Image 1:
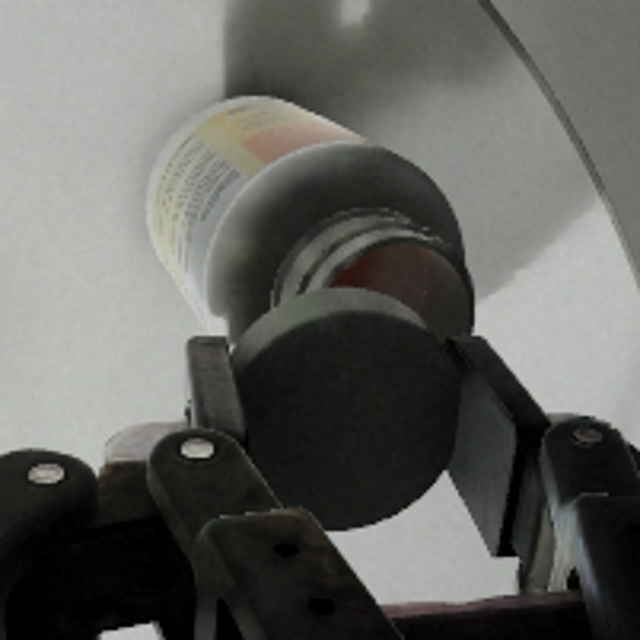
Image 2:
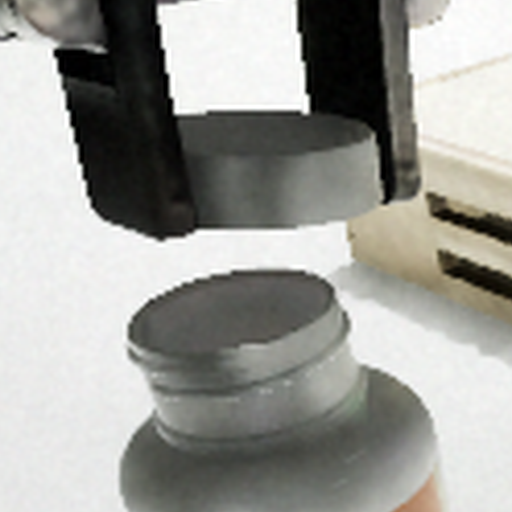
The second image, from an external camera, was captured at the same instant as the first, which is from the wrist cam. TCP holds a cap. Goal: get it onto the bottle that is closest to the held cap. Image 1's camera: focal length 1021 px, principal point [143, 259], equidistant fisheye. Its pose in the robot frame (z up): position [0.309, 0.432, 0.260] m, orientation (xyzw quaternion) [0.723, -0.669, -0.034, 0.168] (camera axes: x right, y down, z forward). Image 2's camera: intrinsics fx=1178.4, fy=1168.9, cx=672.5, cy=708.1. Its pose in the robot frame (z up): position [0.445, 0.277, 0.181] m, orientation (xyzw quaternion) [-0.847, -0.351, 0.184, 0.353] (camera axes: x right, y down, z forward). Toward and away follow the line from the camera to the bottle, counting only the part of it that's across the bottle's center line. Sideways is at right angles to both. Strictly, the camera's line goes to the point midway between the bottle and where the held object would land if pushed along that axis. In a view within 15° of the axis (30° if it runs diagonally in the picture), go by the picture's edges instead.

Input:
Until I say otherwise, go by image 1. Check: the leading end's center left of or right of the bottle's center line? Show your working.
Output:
Leading end at [334, 399], bottle at [393, 328]
Gap along the axis ≈ 11.7 mm
Pushed straight on, it lands at [312, 372]
Its miss has a component of 88.8 px left
Scale that way ≈ 5.51 px/mm
Offset = 88.8 / 5.51 = 16.1 mm
Final answer: Left
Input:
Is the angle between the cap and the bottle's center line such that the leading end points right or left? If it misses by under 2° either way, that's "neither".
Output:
Right
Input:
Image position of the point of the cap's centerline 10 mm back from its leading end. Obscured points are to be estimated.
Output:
[345, 425]
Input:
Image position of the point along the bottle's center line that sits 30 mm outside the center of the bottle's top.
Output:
[466, 395]
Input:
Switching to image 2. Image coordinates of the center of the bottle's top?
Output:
[232, 308]
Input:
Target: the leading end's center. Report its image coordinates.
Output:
[261, 200]
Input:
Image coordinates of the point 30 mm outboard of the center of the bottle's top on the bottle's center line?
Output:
[168, 118]
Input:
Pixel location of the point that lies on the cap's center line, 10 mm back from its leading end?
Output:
[251, 137]
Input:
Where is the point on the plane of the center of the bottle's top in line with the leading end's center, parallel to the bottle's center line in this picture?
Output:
[281, 267]
